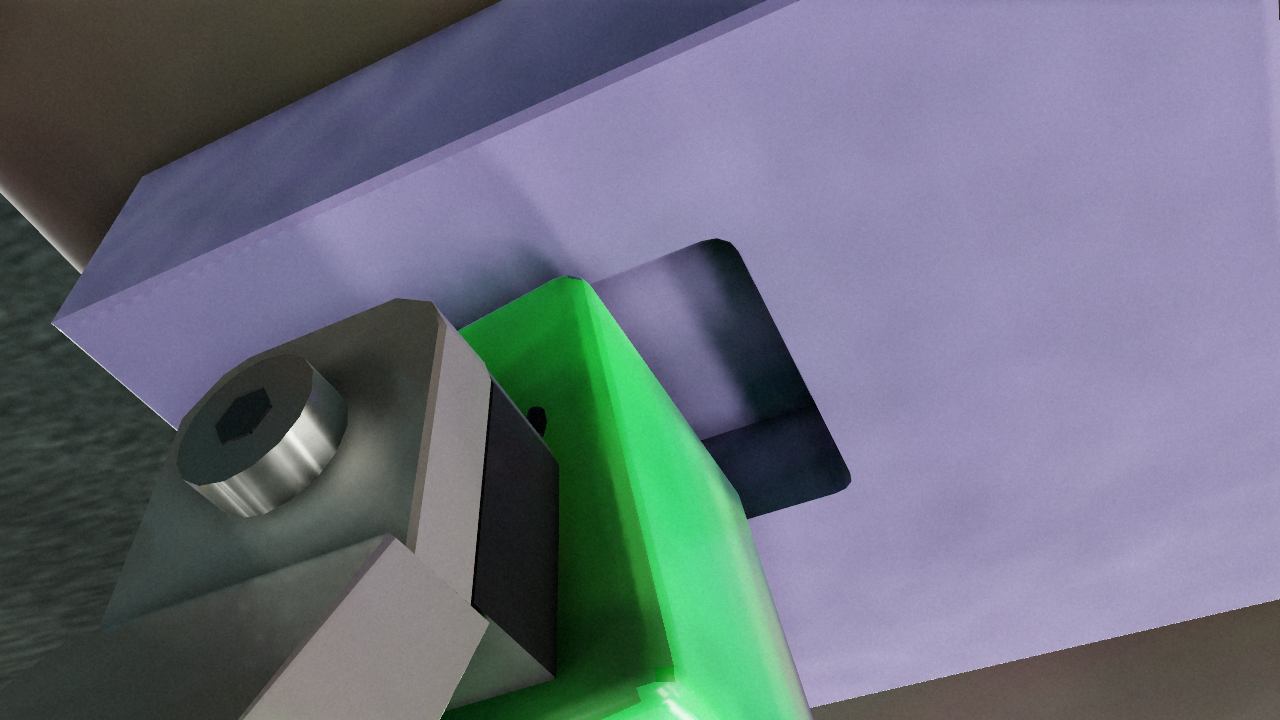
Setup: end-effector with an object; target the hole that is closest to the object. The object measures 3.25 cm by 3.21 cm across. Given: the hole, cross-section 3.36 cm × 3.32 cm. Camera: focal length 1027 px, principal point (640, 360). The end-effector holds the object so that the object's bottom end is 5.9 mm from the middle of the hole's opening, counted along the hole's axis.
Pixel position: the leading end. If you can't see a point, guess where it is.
(503, 474)

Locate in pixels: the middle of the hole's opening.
(625, 432)

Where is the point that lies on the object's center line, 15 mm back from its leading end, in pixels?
(520, 622)

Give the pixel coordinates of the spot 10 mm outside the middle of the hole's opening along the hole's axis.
(625, 521)

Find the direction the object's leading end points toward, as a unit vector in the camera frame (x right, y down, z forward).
[-0.18, -0.65, 0.74]

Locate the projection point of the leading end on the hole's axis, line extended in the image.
(625, 483)

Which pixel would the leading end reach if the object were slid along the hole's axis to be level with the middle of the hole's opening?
(509, 423)

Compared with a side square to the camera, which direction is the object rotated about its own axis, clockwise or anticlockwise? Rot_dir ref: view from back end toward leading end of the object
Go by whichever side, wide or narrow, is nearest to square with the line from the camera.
anticlockwise

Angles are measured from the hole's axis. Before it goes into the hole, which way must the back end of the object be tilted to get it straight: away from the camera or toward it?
The back end must be tilted 3° away from the camera.

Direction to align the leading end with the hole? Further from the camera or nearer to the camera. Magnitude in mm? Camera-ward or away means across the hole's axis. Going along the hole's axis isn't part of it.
0 mm

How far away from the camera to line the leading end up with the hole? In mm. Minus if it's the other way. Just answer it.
0

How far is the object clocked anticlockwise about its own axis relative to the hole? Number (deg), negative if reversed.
+1
